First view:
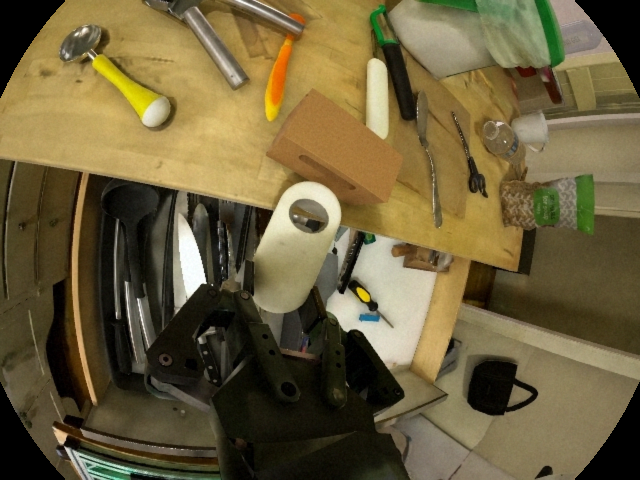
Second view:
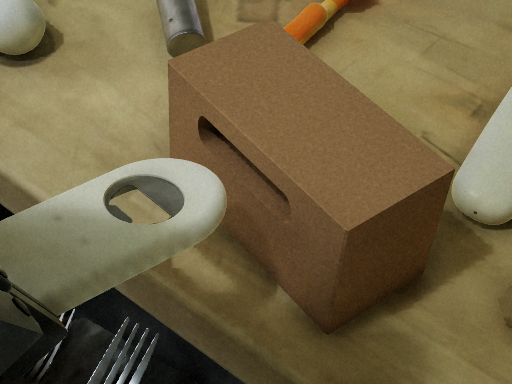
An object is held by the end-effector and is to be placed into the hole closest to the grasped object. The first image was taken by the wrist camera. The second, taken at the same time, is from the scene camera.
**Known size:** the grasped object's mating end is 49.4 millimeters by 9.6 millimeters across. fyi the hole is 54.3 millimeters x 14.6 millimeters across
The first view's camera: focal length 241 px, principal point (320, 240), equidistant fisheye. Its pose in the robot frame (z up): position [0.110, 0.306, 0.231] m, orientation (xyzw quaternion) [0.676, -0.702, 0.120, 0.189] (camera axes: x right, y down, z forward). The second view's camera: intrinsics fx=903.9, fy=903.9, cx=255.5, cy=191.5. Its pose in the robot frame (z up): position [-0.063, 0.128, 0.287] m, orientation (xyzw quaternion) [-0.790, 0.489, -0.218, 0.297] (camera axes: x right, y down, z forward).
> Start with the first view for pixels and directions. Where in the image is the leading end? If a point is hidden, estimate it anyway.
(322, 185)

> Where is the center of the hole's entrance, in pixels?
(327, 173)

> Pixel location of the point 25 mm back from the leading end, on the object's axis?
(309, 213)

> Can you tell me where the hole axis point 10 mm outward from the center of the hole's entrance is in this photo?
(322, 183)

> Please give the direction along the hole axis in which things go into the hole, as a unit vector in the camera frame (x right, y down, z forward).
[0.40, -0.91, 0.10]

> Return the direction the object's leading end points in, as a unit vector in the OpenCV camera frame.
[0.40, -0.91, 0.11]

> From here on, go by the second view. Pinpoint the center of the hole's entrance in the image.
(242, 168)

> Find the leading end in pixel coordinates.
(213, 176)

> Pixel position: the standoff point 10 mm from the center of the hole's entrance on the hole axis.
(219, 180)

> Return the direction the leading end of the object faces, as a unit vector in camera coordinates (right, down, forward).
[0.79, -0.41, 0.45]

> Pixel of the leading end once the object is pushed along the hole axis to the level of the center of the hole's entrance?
(241, 162)

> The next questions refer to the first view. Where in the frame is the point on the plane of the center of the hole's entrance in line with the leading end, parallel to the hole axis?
(328, 172)

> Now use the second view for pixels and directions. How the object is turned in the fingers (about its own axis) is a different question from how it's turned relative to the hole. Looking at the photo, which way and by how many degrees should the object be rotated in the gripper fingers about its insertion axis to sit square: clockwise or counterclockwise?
clockwise, 13°

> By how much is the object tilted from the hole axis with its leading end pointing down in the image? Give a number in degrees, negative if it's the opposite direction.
0

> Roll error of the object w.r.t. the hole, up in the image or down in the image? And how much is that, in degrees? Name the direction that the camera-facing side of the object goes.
14° up

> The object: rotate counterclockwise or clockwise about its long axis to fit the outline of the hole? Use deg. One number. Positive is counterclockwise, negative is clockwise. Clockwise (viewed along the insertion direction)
-14

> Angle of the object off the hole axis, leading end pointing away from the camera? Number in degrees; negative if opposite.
0

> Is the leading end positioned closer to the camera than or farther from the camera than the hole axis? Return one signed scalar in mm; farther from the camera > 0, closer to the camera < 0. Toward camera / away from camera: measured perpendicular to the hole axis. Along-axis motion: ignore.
-1

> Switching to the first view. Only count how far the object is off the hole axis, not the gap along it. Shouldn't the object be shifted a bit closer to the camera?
No

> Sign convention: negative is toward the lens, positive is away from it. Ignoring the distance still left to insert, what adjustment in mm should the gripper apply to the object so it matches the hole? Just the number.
3
